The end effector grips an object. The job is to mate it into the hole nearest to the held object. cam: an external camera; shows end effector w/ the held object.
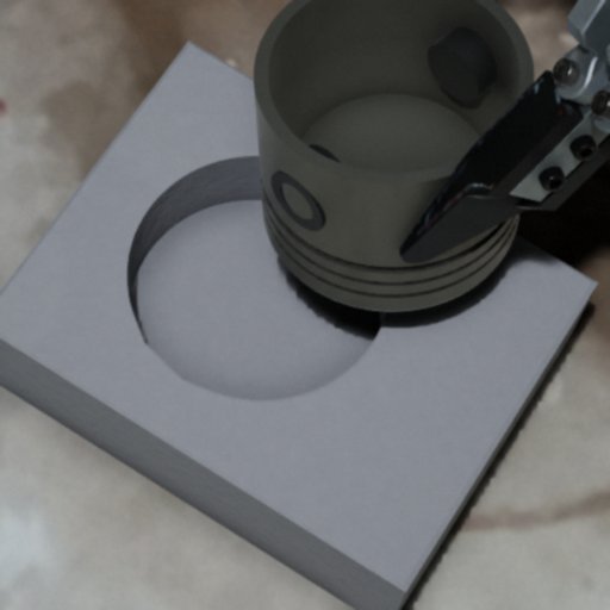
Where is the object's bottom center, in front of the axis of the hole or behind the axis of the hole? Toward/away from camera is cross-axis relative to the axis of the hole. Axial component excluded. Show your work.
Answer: Bottom at (390, 206), hole at (259, 275)
Gap along the axis ≈ 18.3 mm
Pushed straight in, it lands at (383, 236)
Its miss has a component of 60.8 px away from the viewer
Scale that way ≈ 3.74 px/mm
Offset = 60.8 / 3.74 = 16.3 mm
Answer: behind
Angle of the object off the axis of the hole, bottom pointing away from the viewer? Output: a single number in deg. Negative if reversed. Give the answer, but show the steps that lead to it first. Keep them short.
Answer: If it were straight, the object would be seen about 25° from end-on
It's seen about 36° from end-on
Its back end leans 36 - 25 = 11° away from the viewer, so its bottom points toward the viewer
Answer: -11
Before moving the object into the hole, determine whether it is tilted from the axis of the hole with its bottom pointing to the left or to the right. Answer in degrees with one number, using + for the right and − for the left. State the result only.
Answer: 7
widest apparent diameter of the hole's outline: 264 px
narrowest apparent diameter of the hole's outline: 243 px
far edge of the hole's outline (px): (283, 155)
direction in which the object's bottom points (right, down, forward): [0.02, 0.55, 0.84]
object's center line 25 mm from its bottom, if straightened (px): (402, 161)
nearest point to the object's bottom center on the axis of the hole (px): (262, 246)
